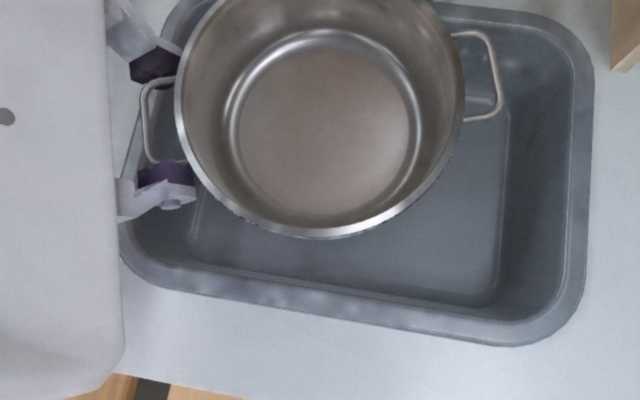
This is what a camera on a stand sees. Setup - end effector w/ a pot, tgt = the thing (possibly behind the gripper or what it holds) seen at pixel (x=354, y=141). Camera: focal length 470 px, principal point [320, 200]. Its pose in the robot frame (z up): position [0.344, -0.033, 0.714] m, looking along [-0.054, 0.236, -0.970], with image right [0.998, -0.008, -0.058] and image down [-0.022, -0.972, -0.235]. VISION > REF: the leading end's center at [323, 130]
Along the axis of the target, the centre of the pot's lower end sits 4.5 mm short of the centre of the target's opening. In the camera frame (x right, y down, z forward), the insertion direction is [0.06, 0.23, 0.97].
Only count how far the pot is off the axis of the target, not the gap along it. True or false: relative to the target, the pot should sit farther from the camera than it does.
False
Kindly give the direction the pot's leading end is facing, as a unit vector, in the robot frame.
[-0.01, 0.08, -1.00]
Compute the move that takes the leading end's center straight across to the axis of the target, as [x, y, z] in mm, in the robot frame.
[16.6, -4.8, 0.0]
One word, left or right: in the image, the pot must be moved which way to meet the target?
right
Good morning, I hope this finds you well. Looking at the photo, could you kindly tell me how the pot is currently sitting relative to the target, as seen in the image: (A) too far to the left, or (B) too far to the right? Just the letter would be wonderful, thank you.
A
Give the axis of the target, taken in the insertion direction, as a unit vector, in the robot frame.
[0.00, 0.00, -1.00]
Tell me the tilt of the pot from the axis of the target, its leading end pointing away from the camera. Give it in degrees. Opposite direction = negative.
5
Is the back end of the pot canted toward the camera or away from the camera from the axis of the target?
Toward
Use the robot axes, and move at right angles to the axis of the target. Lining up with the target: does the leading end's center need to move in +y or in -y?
-y
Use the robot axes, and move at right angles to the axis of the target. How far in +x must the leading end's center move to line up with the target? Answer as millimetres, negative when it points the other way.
17
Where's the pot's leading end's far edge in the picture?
[318, 40]
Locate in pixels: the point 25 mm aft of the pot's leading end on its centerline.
[320, 115]
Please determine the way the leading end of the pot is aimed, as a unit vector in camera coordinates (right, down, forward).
[0.05, 0.15, 0.99]
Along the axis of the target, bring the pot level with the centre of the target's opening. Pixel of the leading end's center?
[323, 134]
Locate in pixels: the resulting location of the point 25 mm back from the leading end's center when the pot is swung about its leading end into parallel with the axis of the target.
[320, 111]
